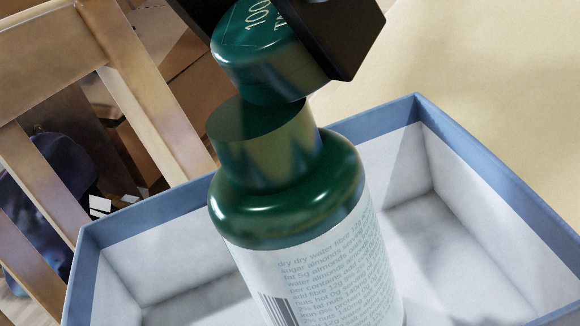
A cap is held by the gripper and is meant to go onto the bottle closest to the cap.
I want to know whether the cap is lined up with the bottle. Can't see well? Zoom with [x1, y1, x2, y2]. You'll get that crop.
[110, 0, 420, 310]
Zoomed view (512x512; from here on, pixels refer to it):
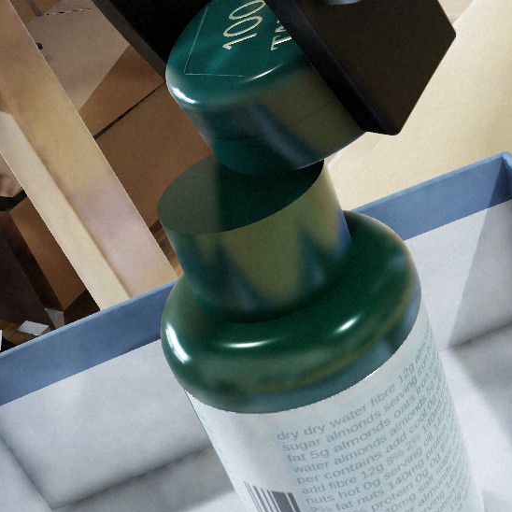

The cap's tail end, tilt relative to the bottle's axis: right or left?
Left

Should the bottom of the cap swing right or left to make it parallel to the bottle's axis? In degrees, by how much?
Left, 11°

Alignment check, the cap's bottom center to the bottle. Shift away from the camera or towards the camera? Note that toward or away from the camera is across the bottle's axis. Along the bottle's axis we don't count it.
Towards

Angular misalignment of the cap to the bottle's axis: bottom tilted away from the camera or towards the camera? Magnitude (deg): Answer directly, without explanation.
Away, 8°
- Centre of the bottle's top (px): [239, 182]
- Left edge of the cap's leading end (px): [214, 150]
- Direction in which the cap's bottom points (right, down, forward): [0.44, 0.63, 0.64]
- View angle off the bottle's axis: 63°
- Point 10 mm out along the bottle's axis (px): [220, 132]
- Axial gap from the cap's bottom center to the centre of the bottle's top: 6.9 mm
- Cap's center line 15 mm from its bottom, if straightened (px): [284, 18]
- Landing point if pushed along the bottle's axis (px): [320, 130]
